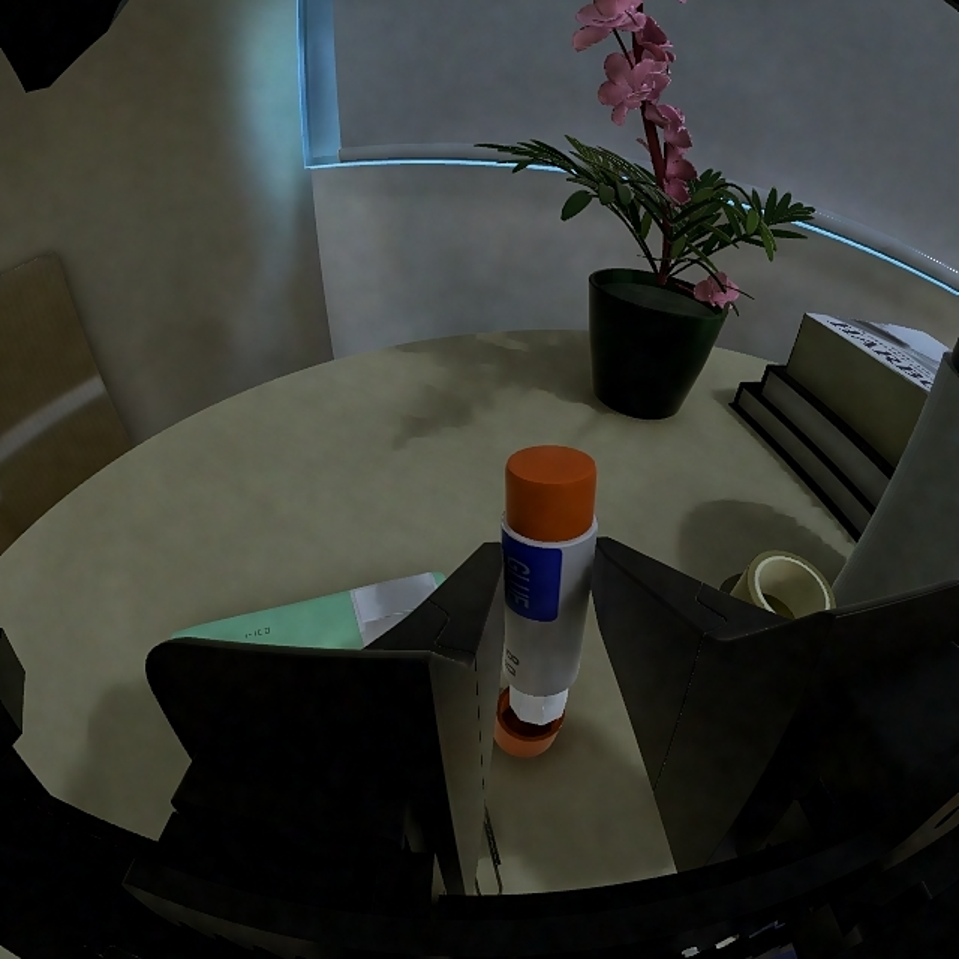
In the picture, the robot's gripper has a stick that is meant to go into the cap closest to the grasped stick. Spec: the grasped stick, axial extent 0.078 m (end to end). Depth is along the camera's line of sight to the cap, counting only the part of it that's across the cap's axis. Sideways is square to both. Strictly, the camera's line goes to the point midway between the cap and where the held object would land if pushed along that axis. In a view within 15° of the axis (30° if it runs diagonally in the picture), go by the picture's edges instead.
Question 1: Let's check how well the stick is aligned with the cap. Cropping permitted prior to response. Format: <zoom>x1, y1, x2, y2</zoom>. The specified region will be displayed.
<zoom>400, 570, 640, 810</zoom>
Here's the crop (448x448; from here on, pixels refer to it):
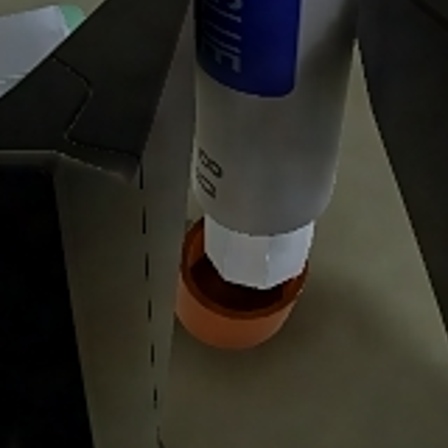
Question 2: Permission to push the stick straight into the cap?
No. Swing the stick's top 9° to the right and 11° nearer to the camera, pivoting on its bottom. Move the stick 1 mm to the left. Then push it straight in.
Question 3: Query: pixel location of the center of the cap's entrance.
(244, 260)
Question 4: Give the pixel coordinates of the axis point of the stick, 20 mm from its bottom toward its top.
(264, 167)
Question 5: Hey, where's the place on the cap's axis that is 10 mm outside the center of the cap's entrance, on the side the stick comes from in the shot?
(251, 237)
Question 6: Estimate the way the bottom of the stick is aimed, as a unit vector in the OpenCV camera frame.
[0.04, 0.89, 0.46]
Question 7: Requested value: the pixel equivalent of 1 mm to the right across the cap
6.0
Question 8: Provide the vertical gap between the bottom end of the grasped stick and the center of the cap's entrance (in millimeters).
6
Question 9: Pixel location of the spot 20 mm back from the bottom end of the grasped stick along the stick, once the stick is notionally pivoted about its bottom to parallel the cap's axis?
(277, 193)
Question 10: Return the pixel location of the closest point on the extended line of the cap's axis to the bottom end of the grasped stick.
(249, 246)
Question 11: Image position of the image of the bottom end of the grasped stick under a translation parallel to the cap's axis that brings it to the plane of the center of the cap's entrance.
(253, 261)
